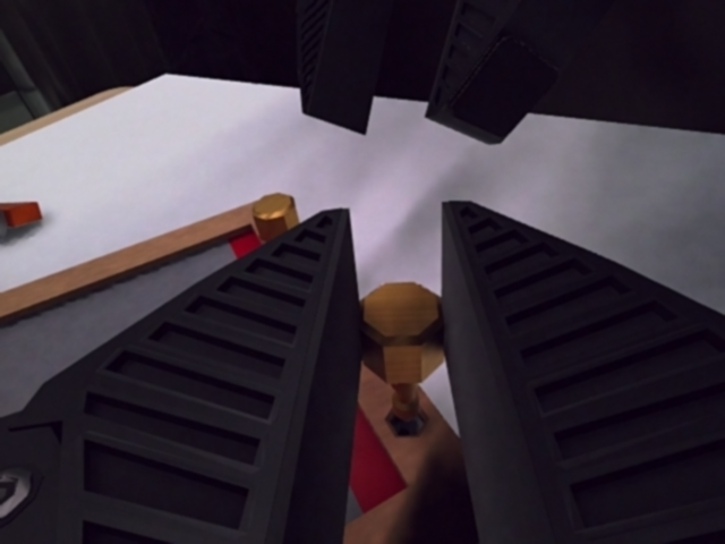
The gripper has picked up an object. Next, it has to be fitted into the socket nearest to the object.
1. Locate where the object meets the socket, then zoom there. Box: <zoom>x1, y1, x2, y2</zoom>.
<zoom>340, 340, 480, 480</zoom>
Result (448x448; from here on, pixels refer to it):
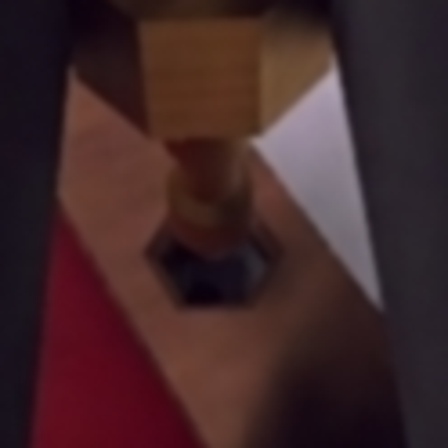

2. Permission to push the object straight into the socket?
Yes. It's lined up and straight, so push it straight in.
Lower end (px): (213, 245)
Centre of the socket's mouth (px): (213, 252)
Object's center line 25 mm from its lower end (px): (200, 28)
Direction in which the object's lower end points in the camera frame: [0.10, 0.74, 0.67]
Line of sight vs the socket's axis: 30°
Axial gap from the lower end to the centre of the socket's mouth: 1 mm
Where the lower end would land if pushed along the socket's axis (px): (213, 251)
